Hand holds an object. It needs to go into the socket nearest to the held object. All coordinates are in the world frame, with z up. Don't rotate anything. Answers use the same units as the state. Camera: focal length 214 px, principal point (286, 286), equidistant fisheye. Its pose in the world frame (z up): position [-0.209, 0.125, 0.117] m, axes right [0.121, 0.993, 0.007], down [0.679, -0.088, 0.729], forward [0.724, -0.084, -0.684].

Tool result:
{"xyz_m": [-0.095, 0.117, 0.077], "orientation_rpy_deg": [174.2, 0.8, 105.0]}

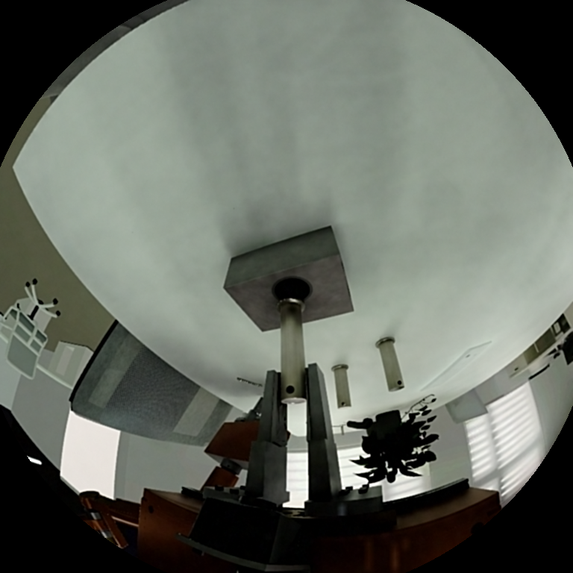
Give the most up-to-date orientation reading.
[174.2, 0.8, 105.0]

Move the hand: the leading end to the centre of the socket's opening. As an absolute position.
[-0.108, 0.119, 0.077]

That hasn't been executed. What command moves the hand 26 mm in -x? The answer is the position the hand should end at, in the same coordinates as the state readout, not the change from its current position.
[-0.121, 0.117, 0.077]
